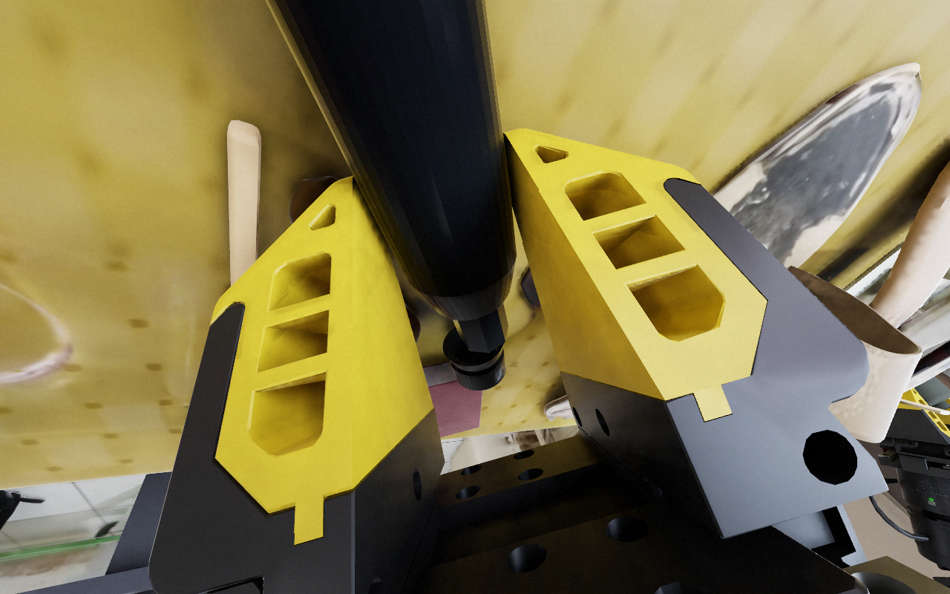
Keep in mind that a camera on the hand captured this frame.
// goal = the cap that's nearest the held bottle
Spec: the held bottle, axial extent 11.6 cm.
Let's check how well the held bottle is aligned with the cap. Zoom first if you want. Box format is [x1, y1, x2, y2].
[390, 160, 670, 440]
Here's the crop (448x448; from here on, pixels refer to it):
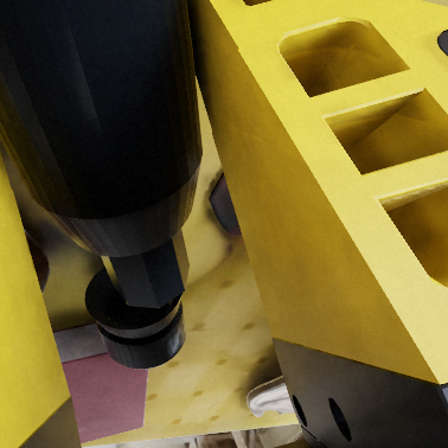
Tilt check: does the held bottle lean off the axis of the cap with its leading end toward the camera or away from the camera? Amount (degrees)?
away, 0.3°
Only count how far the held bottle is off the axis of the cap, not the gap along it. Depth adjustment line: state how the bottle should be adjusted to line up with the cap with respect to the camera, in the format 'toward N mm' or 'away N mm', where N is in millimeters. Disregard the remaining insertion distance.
away 4 mm
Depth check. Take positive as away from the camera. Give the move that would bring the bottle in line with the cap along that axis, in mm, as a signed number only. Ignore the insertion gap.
+4
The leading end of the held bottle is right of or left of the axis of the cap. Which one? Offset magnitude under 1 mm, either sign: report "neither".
right
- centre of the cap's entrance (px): (134, 290)
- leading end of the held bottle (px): (151, 276)
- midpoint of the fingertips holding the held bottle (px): (68, 11)
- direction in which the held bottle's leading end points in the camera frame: [0.20, 0.67, 0.72]
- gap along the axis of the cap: 10 mm
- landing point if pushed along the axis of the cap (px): (155, 300)
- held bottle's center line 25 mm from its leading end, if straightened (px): (138, 202)
